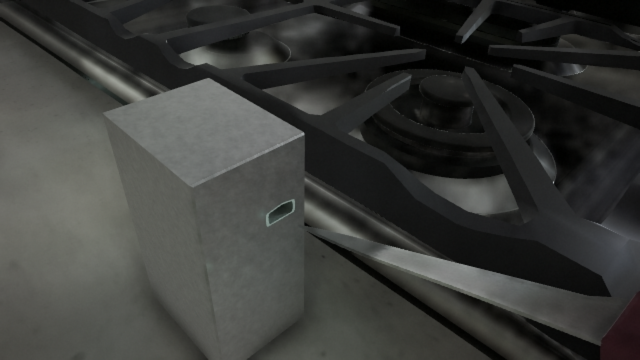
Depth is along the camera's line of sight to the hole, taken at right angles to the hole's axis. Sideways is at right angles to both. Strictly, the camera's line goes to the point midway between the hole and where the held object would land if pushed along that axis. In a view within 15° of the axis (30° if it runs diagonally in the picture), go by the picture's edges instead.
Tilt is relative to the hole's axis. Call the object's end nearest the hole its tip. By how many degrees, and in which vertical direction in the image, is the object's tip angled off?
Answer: 13.1° down
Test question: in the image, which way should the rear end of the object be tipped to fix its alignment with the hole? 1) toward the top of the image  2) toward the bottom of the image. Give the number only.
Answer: 2
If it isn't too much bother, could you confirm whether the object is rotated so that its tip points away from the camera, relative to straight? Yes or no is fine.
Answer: Yes
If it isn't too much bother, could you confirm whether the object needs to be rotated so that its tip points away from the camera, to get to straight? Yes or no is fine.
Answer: No
